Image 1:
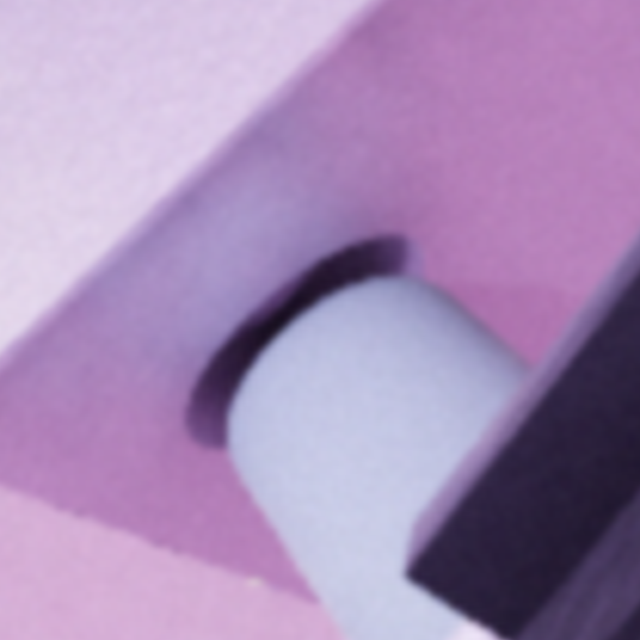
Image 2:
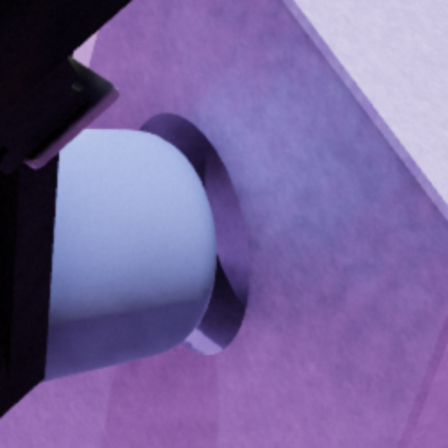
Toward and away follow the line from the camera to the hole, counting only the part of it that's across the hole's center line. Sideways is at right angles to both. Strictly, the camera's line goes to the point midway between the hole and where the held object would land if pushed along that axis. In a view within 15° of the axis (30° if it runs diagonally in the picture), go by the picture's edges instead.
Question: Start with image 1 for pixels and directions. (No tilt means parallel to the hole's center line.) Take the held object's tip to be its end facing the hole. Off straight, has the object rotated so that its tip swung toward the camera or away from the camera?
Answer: Away from the camera

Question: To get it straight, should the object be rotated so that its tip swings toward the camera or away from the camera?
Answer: Toward the camera
